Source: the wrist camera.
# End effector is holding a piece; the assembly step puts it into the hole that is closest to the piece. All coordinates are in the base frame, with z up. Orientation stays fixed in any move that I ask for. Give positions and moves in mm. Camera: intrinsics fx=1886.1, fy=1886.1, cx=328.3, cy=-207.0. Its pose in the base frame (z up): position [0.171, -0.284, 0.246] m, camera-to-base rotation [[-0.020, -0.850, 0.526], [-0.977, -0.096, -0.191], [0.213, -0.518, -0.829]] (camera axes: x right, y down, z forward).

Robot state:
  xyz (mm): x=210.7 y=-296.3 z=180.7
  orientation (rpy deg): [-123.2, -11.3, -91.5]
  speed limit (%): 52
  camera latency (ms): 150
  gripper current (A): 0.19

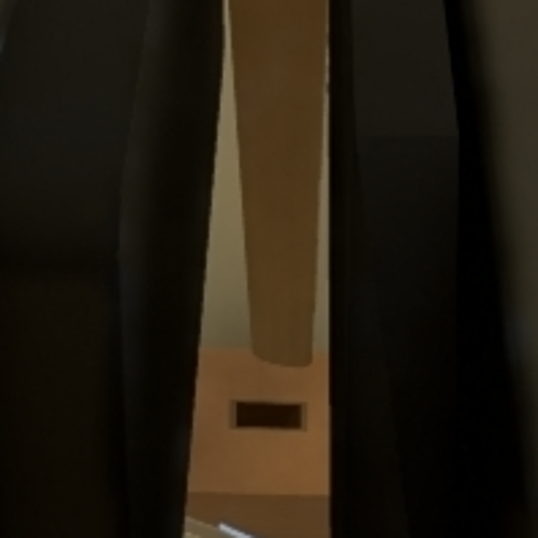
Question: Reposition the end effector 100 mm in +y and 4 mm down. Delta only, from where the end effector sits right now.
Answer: x=0.0 y=100.0 z=-4.0
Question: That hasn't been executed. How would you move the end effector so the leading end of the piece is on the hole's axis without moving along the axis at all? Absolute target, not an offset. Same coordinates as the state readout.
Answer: x=210.8 y=-299.0 z=180.7
